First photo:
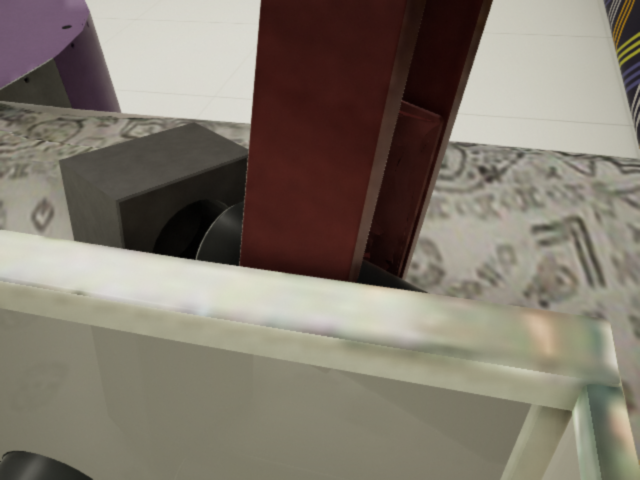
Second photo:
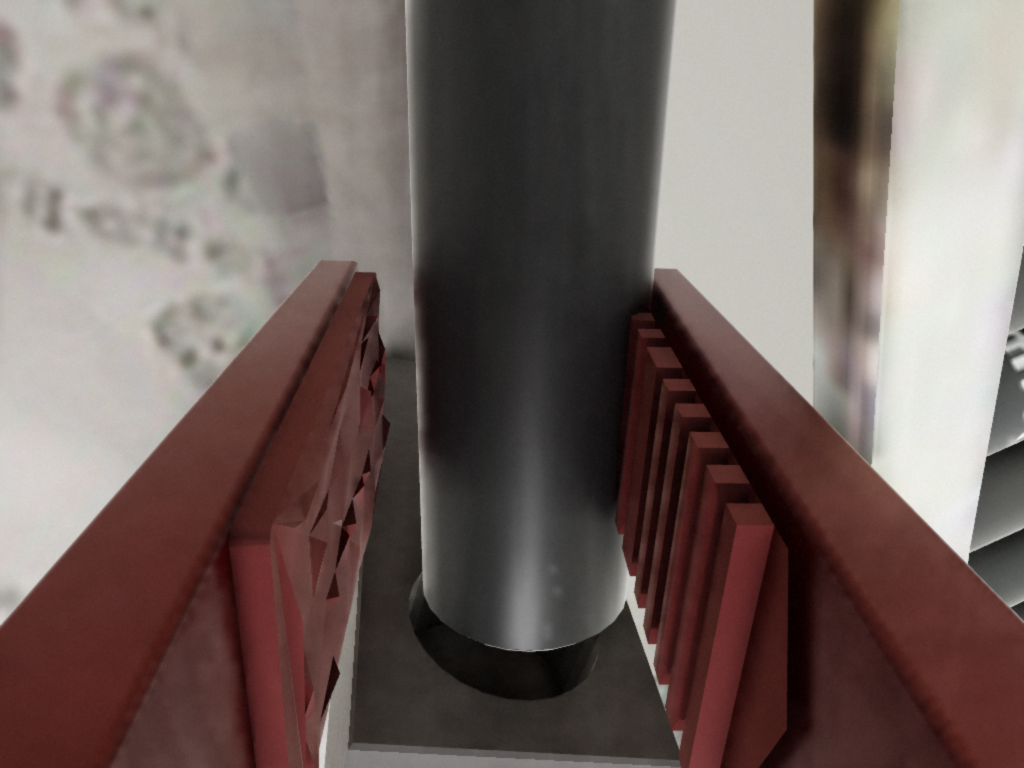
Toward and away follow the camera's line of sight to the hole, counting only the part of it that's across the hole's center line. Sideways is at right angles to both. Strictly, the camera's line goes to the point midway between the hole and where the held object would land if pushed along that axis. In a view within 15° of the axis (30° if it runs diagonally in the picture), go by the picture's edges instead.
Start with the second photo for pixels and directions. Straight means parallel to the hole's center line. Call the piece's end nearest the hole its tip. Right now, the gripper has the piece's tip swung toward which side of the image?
Right
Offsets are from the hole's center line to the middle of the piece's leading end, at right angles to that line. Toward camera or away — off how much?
5.2 mm toward the camera.
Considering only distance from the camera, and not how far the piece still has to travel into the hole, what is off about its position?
It is too close to the camera
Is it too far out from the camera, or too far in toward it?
Too far in toward the camera, 5.2 mm.
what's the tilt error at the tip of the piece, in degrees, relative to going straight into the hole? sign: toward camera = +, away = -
+3°
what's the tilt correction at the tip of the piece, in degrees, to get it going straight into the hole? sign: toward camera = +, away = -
-3°
